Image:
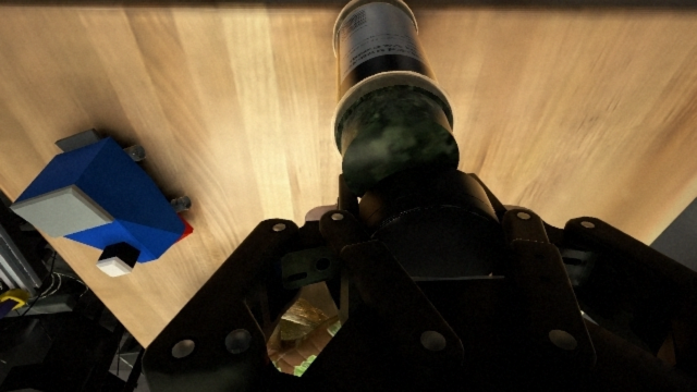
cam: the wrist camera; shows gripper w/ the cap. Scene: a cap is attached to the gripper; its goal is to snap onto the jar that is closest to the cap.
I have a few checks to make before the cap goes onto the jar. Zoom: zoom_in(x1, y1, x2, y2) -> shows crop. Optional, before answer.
zoom_in(320, 90, 540, 310)
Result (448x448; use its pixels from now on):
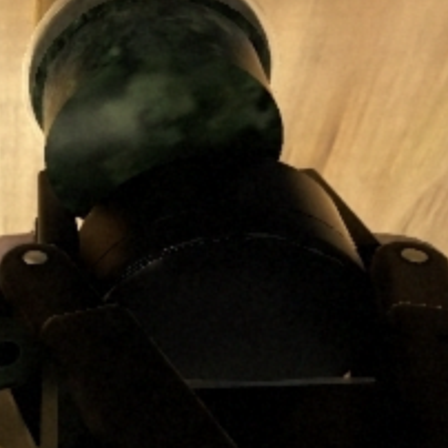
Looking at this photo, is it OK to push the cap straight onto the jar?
No. Swing the cap's tail end 4° farther from the camera, pivoting on its leading end. Shift the cap 3 mm left and 21 mm closer to the camera. Then slide it straight on.
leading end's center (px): (204, 261)
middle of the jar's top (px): (162, 155)
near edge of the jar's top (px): (140, 56)
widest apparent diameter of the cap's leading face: 275 px
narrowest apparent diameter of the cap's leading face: 194 px
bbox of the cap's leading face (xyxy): [69, 151, 342, 349]
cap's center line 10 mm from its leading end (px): (213, 301)
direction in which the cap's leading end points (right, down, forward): [-0.01, -0.64, 0.77]
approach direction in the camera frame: [-0.02, -0.70, 0.71]
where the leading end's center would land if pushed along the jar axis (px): (197, 231)
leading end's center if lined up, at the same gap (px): (168, 186)
